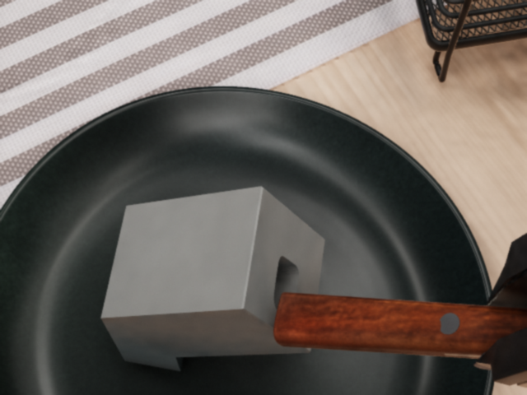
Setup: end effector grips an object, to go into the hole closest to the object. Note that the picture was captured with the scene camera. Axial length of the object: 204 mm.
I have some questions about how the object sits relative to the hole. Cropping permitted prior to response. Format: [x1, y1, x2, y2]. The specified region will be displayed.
[240, 115, 520, 395]
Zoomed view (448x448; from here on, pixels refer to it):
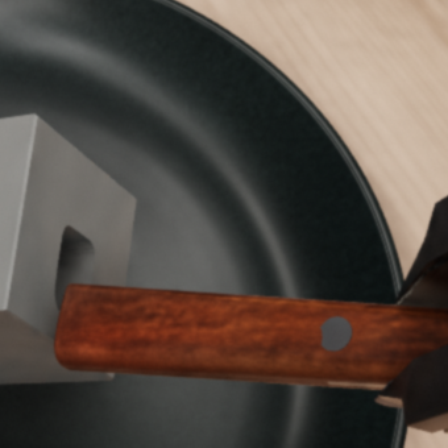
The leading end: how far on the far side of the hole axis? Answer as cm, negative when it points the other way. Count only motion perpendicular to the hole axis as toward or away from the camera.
-1.25
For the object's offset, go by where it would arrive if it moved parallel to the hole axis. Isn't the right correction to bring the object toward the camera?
No
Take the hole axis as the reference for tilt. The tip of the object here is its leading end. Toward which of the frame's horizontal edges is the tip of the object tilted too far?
Toward the top edge
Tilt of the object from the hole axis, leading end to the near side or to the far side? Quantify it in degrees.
far side, 3°
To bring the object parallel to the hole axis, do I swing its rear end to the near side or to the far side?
far side
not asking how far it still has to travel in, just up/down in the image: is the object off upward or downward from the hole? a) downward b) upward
a
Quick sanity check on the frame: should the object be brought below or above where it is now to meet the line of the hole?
Above
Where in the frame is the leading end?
(68, 327)
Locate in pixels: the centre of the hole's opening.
(74, 276)
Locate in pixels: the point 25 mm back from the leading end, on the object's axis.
(173, 334)
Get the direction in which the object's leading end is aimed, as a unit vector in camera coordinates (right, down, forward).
[-0.81, 0.02, 0.58]
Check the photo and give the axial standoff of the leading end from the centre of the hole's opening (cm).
0.52 cm
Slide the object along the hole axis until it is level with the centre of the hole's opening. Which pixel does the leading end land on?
(46, 328)
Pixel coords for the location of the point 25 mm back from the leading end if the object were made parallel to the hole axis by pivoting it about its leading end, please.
(176, 321)
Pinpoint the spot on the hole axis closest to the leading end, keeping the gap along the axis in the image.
(95, 274)
